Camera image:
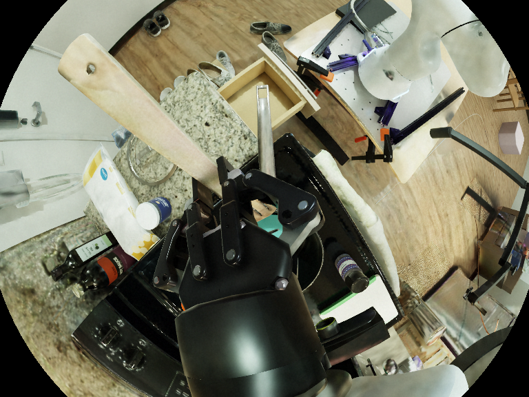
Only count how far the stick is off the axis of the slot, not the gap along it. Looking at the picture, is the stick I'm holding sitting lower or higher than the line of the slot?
higher
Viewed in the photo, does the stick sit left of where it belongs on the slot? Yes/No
No
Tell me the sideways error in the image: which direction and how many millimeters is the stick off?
Right, 12.8 mm
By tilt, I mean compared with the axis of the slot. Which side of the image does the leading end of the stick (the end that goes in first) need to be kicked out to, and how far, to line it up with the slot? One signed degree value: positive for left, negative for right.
13°
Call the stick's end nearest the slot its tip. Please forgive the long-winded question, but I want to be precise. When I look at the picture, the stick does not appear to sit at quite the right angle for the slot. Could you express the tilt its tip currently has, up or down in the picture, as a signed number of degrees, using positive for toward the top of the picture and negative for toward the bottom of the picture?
-10°
